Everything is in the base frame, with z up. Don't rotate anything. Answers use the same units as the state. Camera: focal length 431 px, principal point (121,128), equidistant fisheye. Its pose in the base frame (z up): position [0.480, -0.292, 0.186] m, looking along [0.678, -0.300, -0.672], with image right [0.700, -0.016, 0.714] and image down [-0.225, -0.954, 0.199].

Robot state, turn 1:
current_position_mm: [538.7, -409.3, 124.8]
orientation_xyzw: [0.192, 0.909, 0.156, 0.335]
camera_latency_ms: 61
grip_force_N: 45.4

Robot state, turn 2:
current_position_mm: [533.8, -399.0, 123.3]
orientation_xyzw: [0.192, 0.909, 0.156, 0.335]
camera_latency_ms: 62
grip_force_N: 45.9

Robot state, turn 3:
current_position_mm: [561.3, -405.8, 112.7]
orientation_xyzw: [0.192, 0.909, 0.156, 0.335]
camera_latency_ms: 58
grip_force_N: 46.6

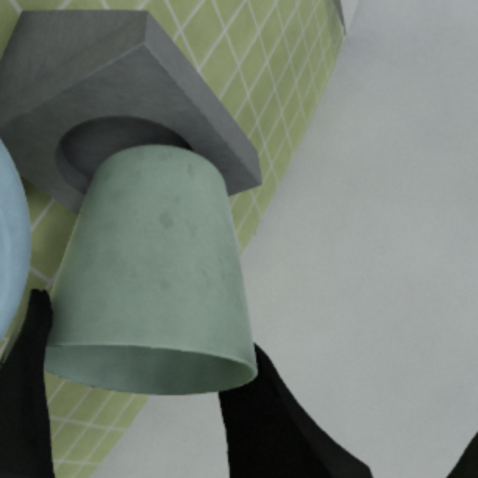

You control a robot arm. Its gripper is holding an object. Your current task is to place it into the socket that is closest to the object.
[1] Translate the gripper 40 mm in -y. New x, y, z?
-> [561.3, -445.8, 112.7]
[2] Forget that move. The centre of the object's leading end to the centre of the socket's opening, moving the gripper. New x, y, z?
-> [552.5, -398.1, 101.3]
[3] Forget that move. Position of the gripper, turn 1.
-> [538.7, -409.3, 124.8]
